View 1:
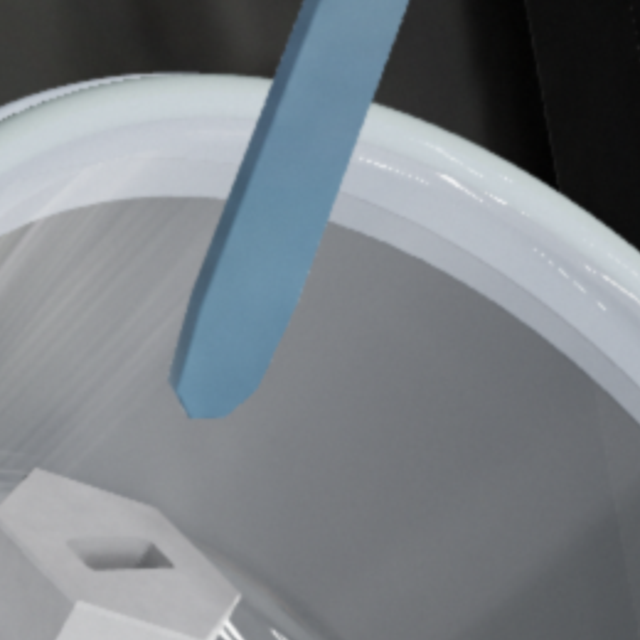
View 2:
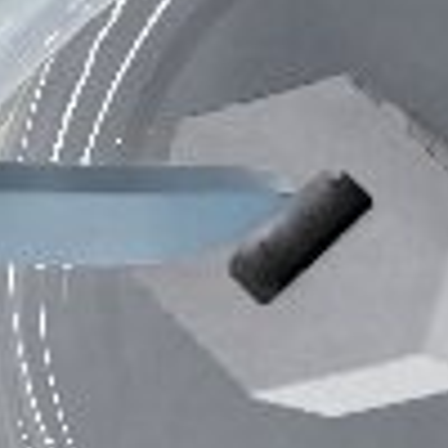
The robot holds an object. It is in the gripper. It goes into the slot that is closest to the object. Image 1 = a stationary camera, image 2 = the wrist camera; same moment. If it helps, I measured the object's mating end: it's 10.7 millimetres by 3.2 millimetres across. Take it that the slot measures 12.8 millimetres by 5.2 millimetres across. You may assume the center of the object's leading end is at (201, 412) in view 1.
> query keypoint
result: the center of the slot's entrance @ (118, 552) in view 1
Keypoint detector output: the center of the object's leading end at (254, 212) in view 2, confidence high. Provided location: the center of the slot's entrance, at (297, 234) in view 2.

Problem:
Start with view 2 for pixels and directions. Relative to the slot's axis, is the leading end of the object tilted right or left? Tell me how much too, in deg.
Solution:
10° right

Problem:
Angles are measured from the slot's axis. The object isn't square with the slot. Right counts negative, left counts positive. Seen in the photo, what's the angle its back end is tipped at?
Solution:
10°

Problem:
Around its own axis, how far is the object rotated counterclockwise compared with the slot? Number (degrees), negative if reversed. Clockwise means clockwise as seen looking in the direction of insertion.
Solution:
-14

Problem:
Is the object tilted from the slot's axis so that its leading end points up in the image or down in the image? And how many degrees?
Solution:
5° up

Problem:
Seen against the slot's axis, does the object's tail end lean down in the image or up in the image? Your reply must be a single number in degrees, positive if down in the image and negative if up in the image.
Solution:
5
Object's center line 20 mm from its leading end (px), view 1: (263, 236)
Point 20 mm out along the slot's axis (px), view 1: (211, 388)
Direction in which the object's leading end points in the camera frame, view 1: [-0.30, 0.76, 0.57]
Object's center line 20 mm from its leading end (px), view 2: (145, 209)
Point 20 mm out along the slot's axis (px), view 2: (242, 208)
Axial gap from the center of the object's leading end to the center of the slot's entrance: 17.3 mm
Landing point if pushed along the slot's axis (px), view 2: (302, 234)
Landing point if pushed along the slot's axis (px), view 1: (121, 554)
